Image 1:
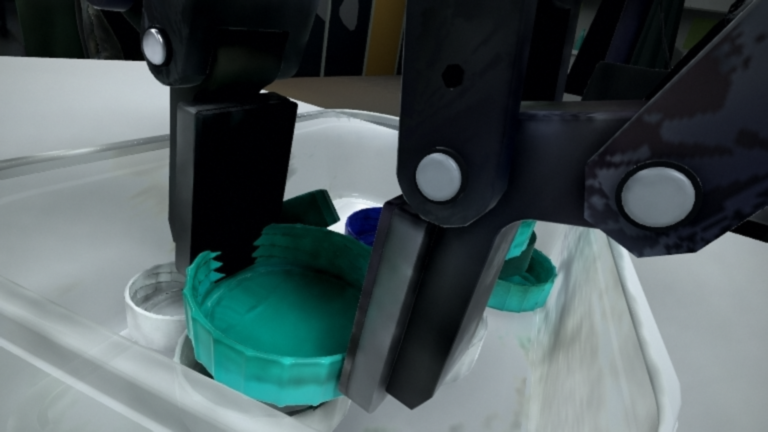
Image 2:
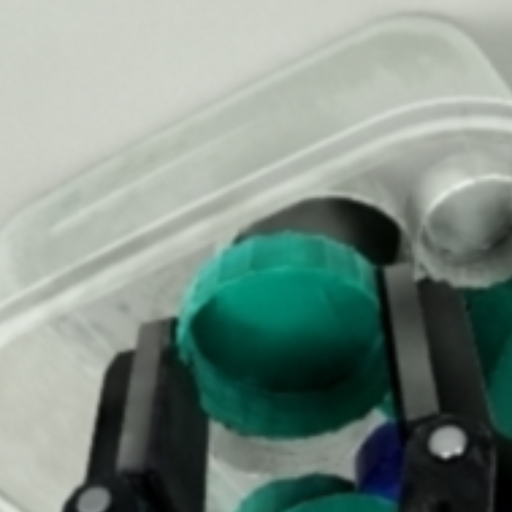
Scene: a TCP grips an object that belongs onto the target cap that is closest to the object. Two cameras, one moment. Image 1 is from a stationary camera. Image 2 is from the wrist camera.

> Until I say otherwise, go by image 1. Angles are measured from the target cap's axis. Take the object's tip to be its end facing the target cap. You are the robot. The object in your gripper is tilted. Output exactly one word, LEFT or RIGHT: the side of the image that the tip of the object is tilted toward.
LEFT

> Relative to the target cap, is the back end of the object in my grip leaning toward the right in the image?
Yes

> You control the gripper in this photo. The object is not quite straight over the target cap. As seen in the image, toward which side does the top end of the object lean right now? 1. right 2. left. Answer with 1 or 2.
1

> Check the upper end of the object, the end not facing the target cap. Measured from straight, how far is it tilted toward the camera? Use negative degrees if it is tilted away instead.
5.7°

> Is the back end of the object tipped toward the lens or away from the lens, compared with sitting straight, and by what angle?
Toward the lens, 5.7°

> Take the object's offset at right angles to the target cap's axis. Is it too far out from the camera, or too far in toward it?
Too far in toward the camera, 6.1 mm.

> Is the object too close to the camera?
Yes.

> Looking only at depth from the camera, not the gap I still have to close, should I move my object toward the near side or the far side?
Toward the far side.

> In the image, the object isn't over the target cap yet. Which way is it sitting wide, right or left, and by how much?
Right, 4.1 mm
